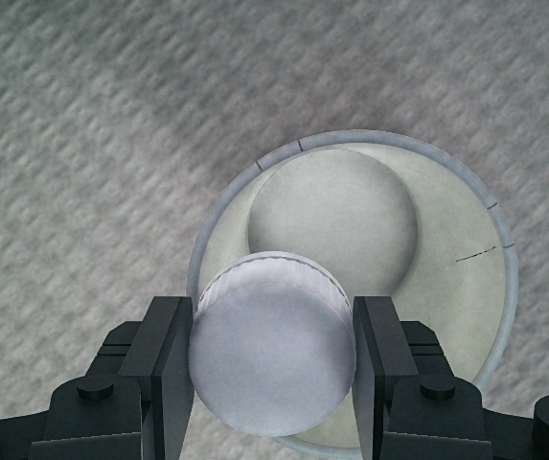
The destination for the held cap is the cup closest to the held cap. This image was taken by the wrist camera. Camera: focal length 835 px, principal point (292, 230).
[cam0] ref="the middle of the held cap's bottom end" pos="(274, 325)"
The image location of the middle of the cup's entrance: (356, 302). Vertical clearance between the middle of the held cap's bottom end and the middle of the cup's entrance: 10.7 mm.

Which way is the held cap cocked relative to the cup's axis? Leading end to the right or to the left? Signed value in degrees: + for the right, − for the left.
1.3

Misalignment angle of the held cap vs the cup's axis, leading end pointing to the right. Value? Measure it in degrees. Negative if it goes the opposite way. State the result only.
1.3

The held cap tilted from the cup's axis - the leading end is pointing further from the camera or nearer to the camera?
nearer

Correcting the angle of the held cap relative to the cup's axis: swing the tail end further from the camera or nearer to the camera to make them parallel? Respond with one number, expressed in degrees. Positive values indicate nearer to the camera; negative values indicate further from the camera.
4.8
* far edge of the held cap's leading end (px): (284, 396)
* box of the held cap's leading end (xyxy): [195, 251, 352, 396]
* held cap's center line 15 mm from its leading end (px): (272, 356)
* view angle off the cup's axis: 16.6°
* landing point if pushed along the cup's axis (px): (274, 310)
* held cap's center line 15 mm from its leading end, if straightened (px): (273, 350)
